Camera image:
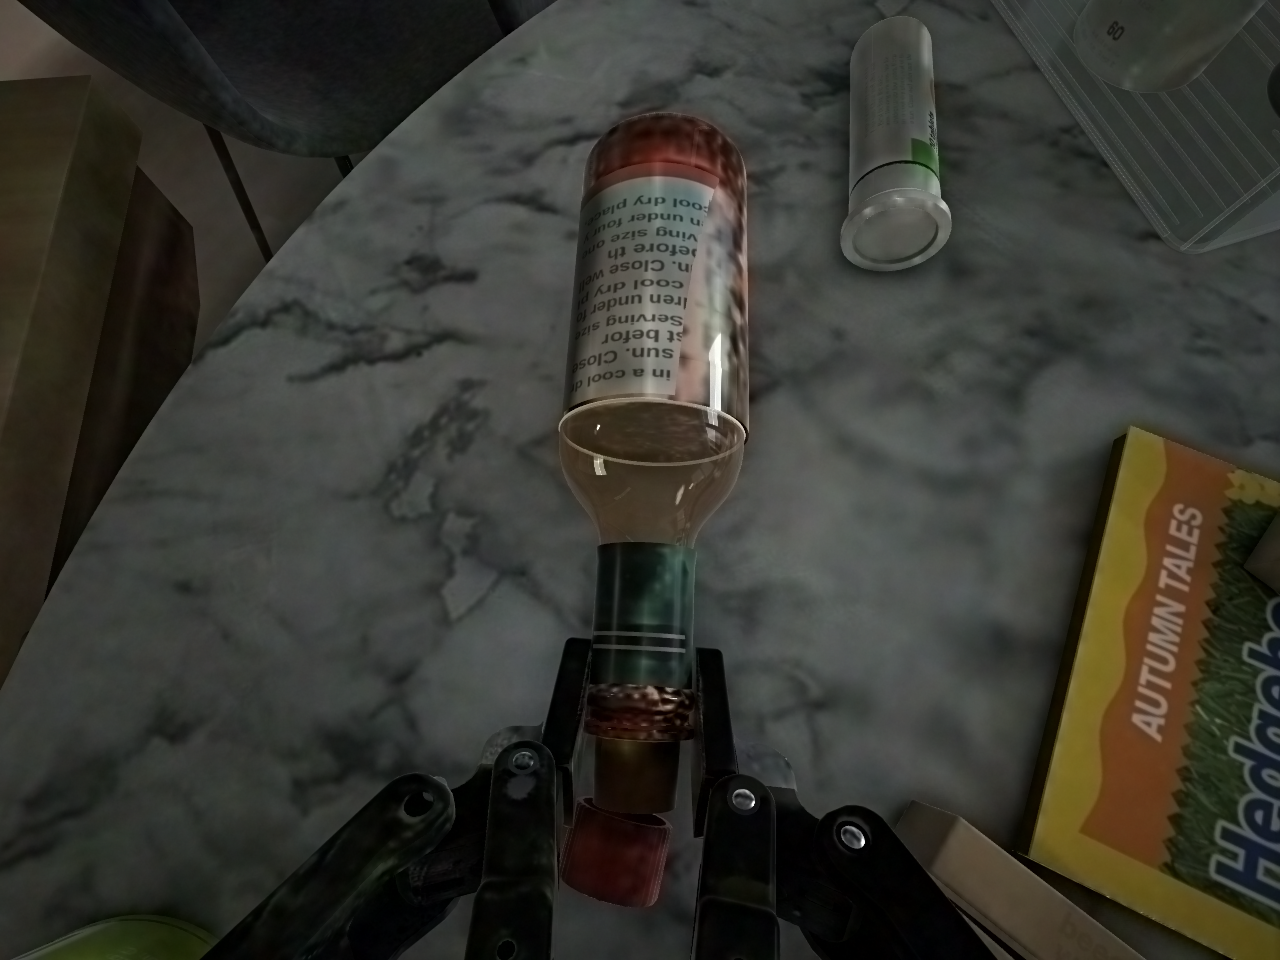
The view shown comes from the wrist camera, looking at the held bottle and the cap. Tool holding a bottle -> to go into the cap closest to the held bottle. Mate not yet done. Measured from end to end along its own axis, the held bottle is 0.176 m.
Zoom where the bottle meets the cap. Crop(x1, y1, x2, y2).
crop(440, 450, 880, 890)
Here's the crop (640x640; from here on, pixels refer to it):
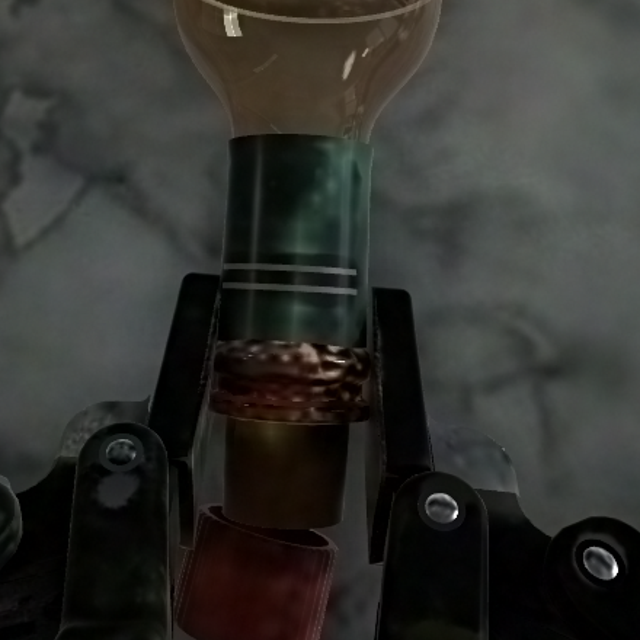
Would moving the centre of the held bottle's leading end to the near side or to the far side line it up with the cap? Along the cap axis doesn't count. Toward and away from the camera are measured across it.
Far side
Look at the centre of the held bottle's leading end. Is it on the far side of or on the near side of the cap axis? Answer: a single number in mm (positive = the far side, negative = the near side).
-4.7
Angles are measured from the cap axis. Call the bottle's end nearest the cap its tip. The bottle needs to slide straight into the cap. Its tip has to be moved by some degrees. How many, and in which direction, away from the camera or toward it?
3 degrees, toward the camera.
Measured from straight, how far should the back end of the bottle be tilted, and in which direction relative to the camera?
3°, away from the camera
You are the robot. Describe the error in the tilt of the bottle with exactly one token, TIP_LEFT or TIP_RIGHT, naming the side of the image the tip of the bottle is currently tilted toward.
TIP_RIGHT
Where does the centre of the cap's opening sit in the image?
x=268, y=526
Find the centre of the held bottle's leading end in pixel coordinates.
x=282, y=516
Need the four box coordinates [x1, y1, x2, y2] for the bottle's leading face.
[221, 503, 343, 531]
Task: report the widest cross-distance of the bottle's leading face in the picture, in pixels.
122 px
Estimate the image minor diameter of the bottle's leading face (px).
27 px
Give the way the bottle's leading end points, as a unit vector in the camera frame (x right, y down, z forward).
[-0.05, 0.96, -0.28]
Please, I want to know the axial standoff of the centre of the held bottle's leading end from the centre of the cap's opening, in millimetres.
2.7 mm
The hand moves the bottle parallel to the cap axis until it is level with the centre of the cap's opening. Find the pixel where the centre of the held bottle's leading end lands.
x=278, y=534
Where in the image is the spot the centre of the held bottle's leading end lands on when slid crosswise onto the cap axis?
x=272, y=508
